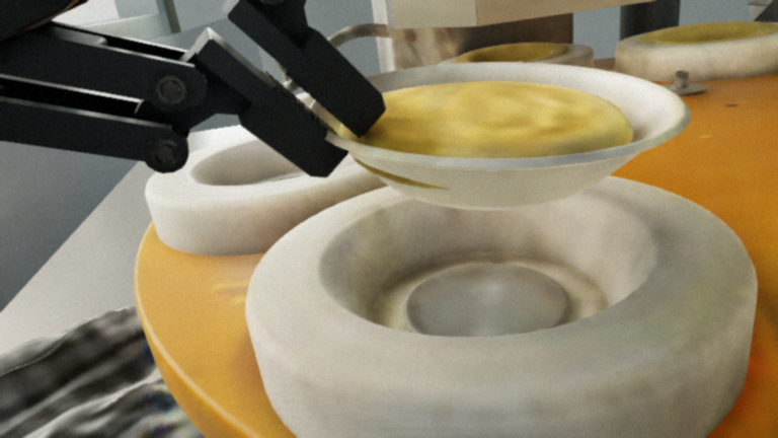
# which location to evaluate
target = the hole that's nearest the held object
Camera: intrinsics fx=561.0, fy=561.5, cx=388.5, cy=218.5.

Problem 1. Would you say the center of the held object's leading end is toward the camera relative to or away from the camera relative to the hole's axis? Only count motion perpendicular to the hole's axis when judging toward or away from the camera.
Away
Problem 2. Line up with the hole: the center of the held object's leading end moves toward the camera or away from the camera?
Toward
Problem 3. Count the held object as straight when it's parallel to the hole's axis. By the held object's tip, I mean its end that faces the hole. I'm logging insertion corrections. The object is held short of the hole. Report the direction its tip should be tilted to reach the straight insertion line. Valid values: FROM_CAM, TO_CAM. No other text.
TO_CAM
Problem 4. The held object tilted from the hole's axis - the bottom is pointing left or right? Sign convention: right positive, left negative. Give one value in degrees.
-5
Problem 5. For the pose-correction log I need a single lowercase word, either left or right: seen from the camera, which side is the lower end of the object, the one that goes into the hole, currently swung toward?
left
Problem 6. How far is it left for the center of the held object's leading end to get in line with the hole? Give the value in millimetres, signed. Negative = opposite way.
+3
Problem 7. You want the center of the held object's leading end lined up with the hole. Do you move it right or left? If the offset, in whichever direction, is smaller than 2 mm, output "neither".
Left
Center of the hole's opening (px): x=477, y=242
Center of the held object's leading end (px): x=485, y=165
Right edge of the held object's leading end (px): x=603, y=164
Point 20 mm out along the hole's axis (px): x=471, y=156
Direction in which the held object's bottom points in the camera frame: [0.05, 0.90, 0.44]
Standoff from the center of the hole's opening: 16 mm
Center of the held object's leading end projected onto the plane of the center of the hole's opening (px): x=489, y=231
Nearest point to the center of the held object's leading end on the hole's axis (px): x=472, y=174
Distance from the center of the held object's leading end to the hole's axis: 6 mm
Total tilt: 5°
